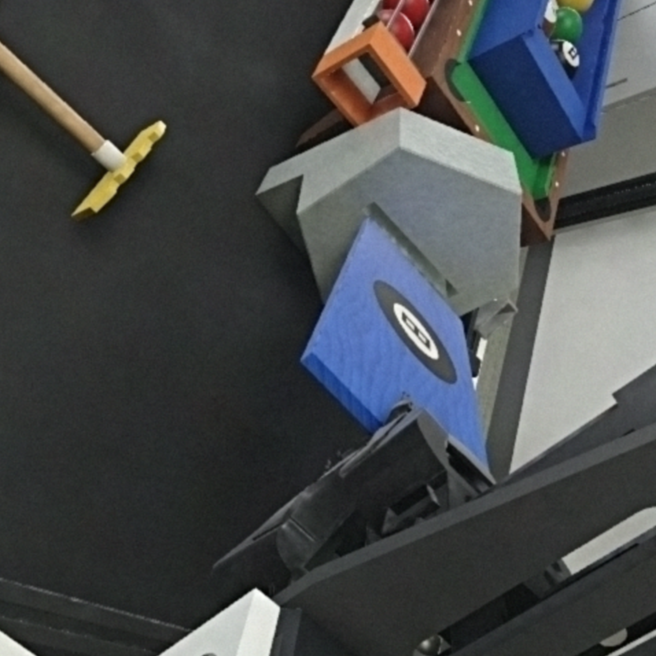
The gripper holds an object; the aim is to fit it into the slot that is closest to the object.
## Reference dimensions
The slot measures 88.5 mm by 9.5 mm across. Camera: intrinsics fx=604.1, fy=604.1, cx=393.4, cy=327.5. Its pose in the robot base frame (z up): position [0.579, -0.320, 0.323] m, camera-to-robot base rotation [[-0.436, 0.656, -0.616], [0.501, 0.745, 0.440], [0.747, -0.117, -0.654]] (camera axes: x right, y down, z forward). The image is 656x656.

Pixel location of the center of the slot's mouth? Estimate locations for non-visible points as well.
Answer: (413, 254)

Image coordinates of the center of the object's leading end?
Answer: (414, 273)

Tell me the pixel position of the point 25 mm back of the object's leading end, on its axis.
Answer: (413, 285)

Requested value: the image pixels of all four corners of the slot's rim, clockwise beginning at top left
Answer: (360, 209), (374, 201), (459, 293), (447, 299)

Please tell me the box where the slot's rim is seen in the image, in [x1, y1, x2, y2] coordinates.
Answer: [360, 201, 459, 299]

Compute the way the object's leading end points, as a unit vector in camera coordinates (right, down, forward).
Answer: [0.04, -0.36, 0.93]

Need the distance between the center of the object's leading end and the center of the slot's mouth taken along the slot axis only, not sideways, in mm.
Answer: 17

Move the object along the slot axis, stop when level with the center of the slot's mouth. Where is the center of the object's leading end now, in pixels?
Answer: (413, 254)

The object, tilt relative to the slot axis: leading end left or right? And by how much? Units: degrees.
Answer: 1 degree right

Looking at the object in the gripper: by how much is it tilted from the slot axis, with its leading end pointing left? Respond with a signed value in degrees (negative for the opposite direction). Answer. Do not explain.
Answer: -1

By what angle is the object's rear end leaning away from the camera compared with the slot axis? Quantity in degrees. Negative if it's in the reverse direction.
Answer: -27

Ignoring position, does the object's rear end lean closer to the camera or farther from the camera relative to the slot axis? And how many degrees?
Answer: 27 degrees closer

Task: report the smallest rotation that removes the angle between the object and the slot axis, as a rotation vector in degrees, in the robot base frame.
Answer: [-11, 12, 21]

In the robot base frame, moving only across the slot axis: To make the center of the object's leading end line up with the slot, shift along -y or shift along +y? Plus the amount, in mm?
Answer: 0 mm

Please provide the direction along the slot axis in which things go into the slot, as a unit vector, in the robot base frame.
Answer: [-0.90, -0.25, -0.35]

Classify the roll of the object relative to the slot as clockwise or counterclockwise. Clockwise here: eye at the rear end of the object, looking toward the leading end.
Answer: Counterclockwise

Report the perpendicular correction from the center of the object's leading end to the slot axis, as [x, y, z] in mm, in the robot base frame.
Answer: [0.1, -0.2, -0.2]

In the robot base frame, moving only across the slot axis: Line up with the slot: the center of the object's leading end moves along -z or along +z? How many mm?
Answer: 0 mm
